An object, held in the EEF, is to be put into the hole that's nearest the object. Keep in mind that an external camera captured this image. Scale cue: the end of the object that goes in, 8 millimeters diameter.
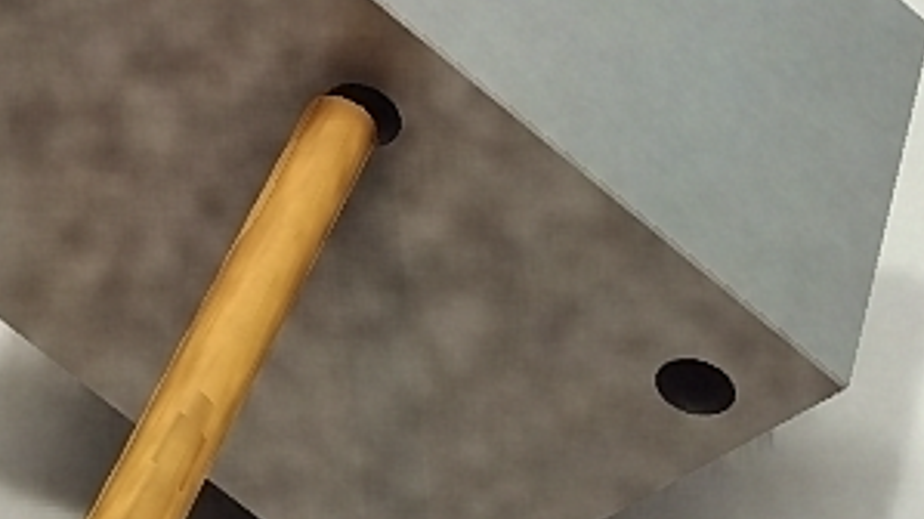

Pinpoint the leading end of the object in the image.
[345, 115]
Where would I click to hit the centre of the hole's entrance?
[361, 115]
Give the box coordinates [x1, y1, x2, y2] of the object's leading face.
[310, 87, 381, 143]
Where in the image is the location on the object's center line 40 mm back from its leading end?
[199, 397]
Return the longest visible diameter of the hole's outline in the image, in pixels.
83 px
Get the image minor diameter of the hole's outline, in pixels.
59 px
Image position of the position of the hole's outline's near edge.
[373, 88]
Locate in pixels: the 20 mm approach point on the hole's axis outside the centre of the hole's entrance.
[303, 242]
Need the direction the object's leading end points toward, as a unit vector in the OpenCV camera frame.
[0.40, -0.68, 0.62]
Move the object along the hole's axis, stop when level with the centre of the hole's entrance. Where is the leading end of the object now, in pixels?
[350, 105]
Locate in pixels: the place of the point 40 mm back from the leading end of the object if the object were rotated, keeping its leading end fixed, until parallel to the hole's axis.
[221, 385]
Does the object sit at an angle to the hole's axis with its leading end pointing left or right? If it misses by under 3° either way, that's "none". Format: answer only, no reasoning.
none
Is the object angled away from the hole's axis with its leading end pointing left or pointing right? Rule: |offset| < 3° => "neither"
neither
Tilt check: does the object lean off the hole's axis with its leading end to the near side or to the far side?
near side
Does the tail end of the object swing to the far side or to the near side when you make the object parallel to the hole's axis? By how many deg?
near side, 5°
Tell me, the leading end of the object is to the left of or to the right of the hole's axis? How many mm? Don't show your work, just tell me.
left, 1.5 mm
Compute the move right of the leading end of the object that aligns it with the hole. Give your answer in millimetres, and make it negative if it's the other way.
1.5
